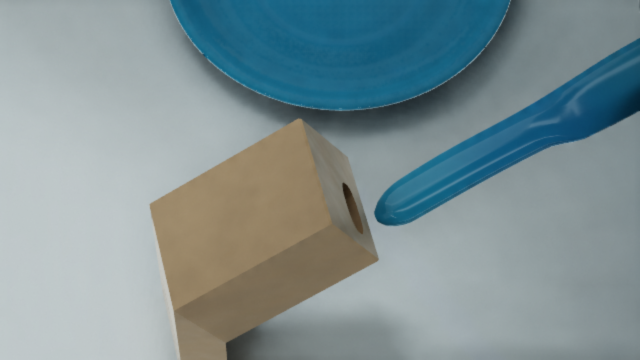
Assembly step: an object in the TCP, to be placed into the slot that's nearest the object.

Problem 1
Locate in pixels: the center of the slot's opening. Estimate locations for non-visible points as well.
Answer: (352, 208)
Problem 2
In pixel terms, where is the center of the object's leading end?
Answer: (376, 216)
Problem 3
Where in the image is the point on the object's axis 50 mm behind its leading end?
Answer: (558, 114)
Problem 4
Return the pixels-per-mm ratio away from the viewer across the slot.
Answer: 1.3
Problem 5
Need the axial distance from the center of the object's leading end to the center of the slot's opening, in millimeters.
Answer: 1.8 mm
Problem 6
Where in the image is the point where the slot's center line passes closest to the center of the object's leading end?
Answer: (359, 204)
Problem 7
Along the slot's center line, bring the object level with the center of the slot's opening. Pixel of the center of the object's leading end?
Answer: (370, 220)
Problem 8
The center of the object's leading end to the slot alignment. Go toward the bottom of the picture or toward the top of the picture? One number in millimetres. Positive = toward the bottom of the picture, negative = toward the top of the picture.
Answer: -4.5
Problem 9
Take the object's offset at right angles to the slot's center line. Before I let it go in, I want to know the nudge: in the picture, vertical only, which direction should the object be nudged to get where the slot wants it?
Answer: Up
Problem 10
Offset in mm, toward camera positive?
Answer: -7.6 mm
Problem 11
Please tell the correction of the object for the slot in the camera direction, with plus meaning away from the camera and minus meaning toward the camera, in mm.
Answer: -7.6 mm
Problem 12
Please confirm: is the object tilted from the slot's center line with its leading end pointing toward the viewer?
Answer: No
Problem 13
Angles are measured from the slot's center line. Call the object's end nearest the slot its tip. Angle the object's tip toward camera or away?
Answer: toward
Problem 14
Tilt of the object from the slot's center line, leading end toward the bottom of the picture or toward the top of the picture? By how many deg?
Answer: Down, 1°
